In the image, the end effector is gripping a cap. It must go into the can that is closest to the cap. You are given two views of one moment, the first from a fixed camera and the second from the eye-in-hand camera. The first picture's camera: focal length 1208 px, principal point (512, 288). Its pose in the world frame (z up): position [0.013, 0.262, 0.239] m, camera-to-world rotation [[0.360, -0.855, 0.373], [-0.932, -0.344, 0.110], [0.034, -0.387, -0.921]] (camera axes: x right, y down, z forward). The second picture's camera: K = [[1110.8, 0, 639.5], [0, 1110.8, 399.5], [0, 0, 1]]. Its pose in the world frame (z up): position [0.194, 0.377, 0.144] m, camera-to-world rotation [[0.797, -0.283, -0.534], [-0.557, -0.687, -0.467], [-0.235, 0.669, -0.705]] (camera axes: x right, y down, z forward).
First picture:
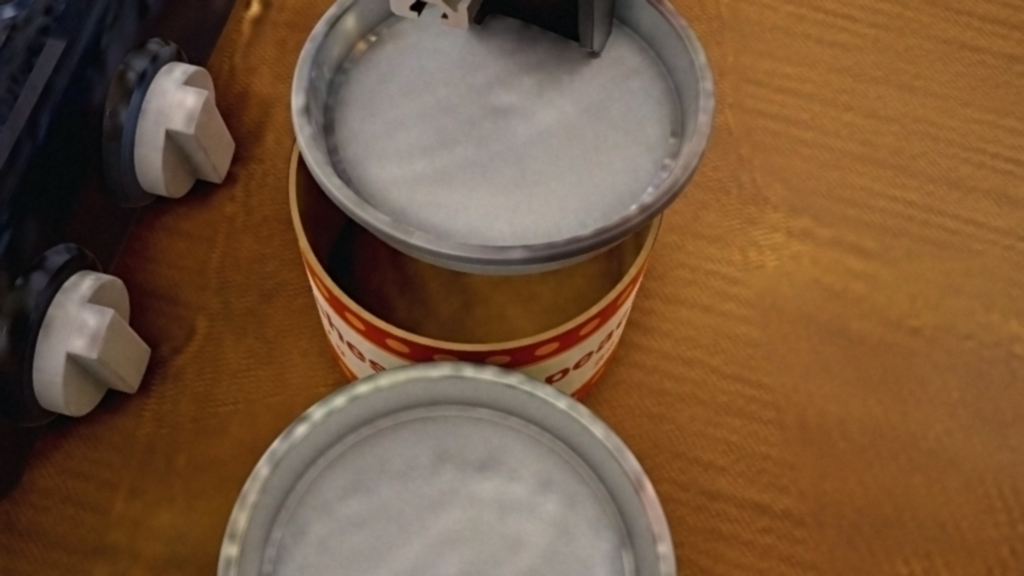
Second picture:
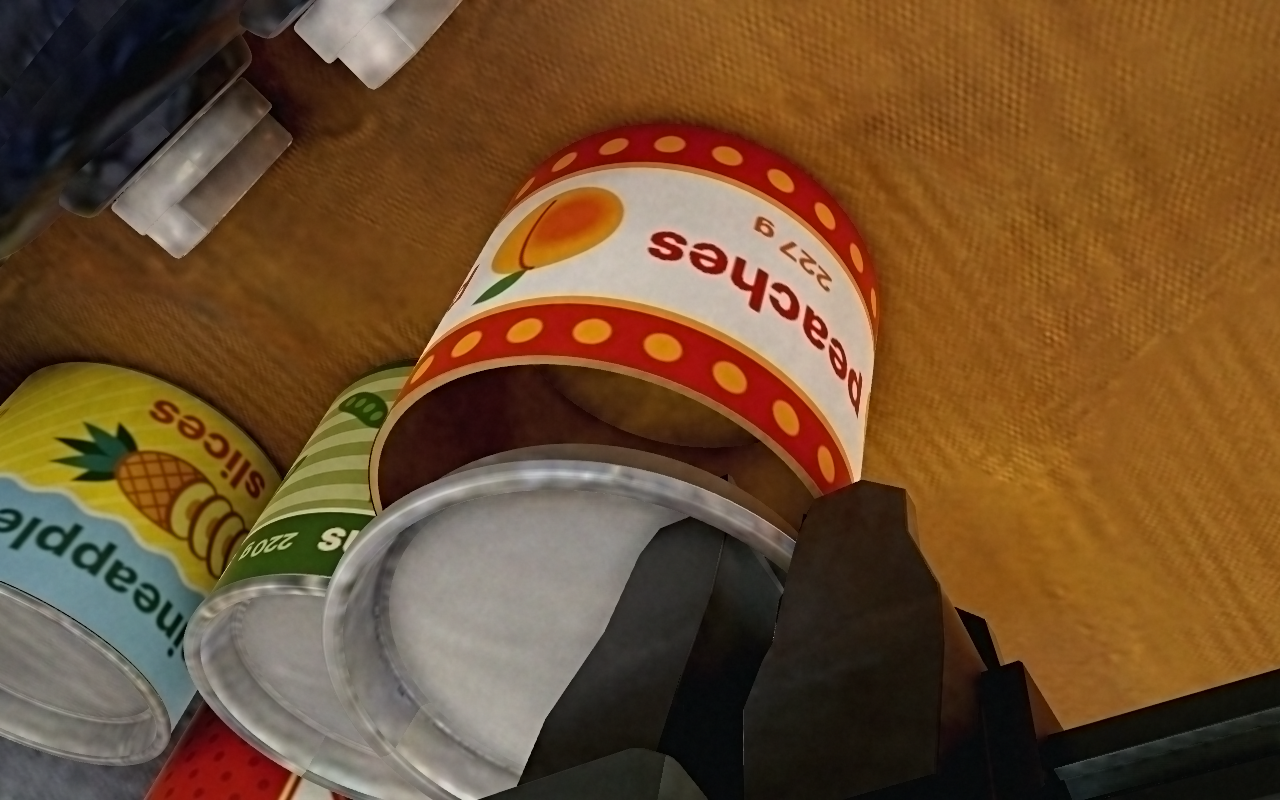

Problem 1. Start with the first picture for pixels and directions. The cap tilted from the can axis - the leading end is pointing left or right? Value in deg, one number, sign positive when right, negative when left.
1

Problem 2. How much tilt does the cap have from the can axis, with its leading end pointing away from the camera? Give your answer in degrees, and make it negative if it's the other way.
-10

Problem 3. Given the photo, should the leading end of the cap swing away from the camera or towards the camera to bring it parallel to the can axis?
Away

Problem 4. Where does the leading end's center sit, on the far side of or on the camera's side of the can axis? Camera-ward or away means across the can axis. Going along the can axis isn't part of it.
Far side

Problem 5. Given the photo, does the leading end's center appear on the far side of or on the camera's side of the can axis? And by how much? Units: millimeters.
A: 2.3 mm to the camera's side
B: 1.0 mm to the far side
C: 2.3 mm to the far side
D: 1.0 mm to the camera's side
C

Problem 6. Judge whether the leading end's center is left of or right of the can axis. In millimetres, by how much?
4.0 mm right

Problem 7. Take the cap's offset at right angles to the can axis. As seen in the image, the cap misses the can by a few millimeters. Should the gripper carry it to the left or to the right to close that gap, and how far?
To the left, 4.0 mm

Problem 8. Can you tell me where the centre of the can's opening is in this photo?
(477, 175)

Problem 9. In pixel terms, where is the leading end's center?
(503, 123)

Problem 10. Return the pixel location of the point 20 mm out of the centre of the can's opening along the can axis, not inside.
(478, 115)

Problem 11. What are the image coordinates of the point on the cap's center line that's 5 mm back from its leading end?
(503, 103)

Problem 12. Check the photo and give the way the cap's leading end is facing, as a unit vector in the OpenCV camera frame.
[-0.02, 0.54, 0.84]

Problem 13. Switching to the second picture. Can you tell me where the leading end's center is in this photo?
(606, 637)

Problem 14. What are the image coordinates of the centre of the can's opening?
(600, 542)

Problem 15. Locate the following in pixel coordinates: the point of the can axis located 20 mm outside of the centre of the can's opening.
(557, 668)

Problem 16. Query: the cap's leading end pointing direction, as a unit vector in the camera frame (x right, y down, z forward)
[0.15, -0.56, 0.82]

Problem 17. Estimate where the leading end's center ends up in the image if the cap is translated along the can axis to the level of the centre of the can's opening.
(633, 551)

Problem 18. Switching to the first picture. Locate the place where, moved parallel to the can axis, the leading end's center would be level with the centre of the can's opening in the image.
(501, 164)

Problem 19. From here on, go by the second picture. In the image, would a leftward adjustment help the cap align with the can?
Yes

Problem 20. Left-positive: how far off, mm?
-4.5 mm
